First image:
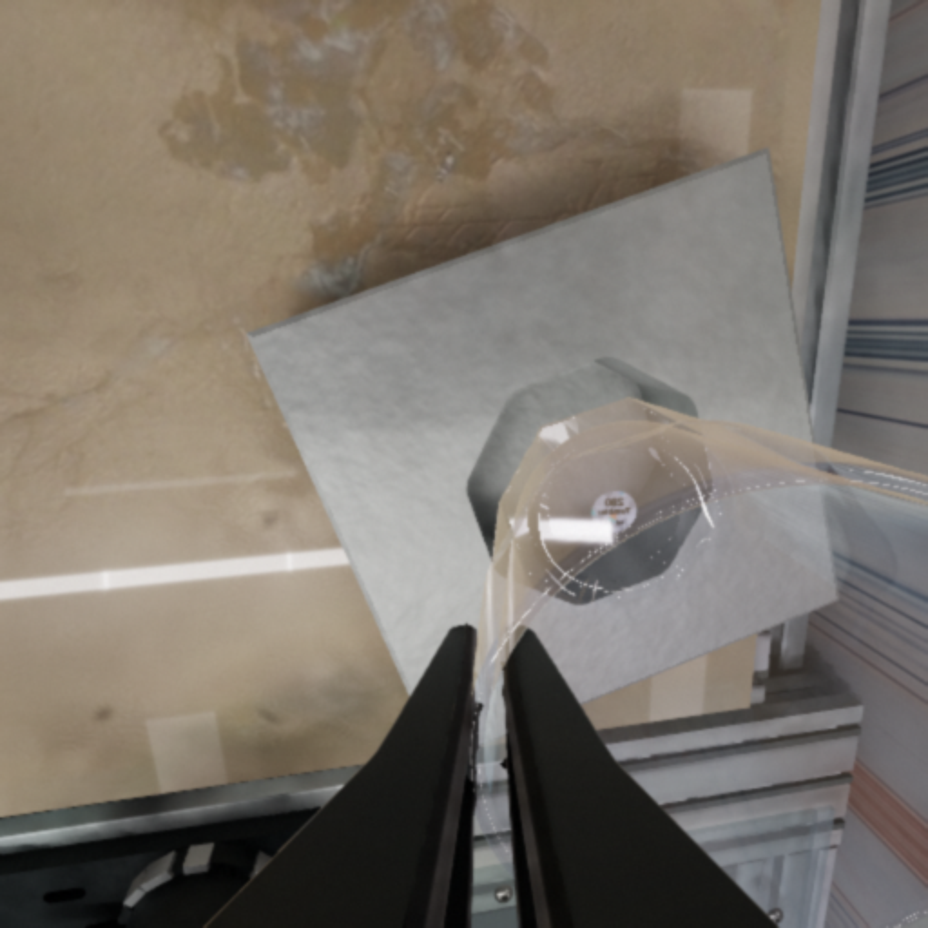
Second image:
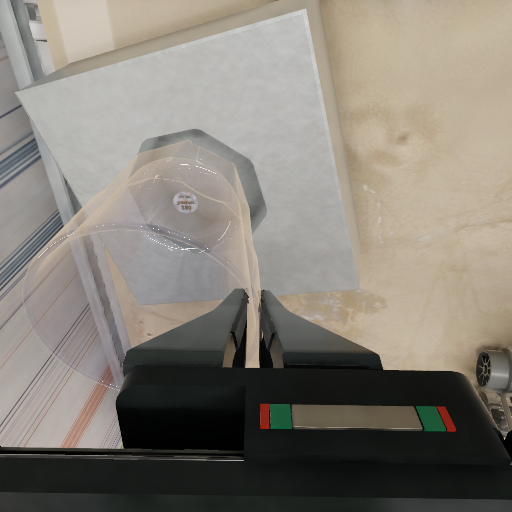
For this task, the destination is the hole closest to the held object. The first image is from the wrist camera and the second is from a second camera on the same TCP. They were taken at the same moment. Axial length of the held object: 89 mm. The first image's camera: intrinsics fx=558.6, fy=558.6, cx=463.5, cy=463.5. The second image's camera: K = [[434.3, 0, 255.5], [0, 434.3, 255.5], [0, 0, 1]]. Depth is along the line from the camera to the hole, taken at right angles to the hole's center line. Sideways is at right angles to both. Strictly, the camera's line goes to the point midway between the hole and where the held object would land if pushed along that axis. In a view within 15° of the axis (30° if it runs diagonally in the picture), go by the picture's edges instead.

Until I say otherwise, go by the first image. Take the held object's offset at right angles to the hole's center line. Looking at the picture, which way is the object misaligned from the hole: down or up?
Down
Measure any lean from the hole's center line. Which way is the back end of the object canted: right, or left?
It's canted left.
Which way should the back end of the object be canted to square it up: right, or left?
It should be canted right.
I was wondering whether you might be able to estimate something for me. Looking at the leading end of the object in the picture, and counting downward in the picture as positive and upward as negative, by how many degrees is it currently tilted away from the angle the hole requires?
-2.8°
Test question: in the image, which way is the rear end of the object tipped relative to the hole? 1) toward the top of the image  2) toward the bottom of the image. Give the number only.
2
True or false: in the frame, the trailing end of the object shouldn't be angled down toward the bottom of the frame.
True
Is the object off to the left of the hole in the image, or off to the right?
It's off to the right.
